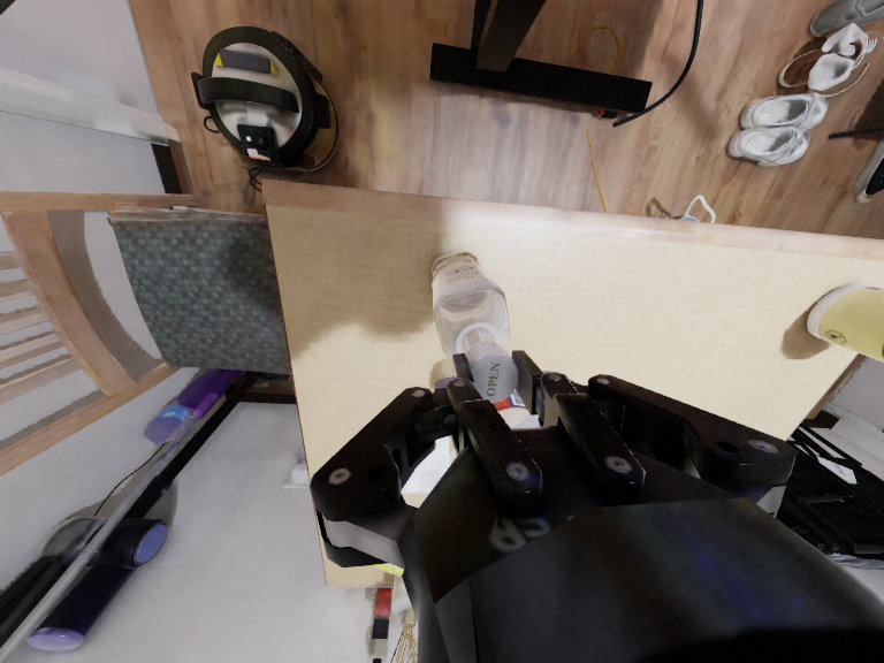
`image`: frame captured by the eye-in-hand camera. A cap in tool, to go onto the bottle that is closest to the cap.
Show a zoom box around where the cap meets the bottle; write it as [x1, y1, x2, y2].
[430, 310, 550, 430]
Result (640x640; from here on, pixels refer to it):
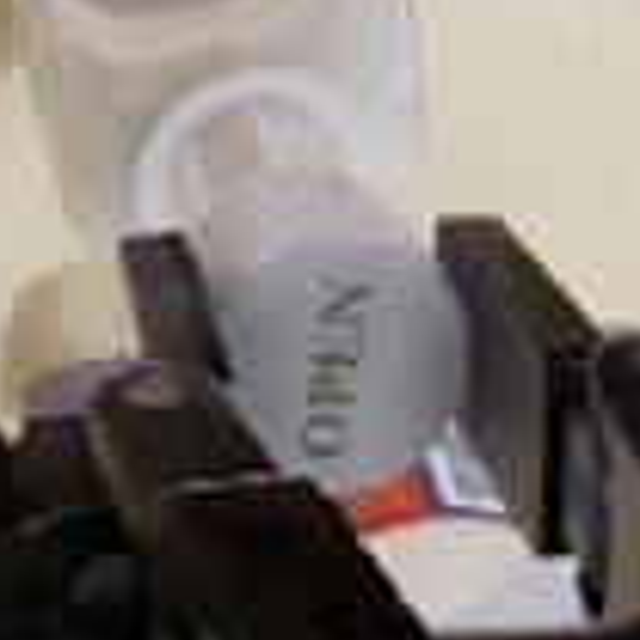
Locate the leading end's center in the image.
[298, 296]
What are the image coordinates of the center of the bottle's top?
[286, 261]
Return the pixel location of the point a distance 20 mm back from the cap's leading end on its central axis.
[333, 364]
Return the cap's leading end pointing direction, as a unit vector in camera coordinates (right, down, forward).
[-0.03, -0.24, 0.97]
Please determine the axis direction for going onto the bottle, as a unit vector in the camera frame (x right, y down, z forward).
[-0.04, -0.43, 0.90]
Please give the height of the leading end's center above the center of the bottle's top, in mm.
4 mm
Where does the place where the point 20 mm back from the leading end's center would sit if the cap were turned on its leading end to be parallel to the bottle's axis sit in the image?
[332, 397]
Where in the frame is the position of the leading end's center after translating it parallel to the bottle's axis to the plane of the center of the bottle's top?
[292, 278]
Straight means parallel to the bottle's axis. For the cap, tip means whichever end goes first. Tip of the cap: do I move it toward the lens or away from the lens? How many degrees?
Toward the lens, 11°
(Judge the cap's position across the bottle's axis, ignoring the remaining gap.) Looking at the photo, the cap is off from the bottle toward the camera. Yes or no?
No
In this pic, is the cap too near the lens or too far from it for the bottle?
Too far
